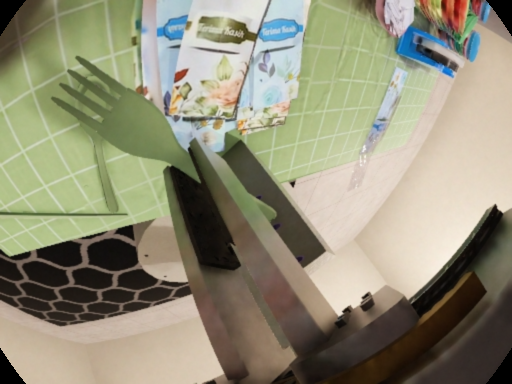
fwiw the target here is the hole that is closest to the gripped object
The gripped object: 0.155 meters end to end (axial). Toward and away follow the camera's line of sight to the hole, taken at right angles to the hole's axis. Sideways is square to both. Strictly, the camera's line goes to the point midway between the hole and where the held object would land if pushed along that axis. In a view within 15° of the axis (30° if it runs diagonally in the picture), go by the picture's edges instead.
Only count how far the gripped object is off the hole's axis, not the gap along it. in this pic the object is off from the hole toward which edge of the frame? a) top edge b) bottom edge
a
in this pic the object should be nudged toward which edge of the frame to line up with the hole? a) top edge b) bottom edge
b
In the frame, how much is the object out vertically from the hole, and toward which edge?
7.1 mm, toward the top edge
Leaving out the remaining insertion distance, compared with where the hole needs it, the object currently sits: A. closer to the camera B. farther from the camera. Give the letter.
A
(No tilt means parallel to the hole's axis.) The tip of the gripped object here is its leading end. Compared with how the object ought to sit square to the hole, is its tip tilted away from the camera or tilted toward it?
Toward it
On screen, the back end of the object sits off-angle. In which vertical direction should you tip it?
Down
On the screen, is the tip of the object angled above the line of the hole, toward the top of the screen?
No
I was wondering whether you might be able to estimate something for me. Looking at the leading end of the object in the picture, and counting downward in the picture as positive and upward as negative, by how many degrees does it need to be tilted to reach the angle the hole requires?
-1.8°
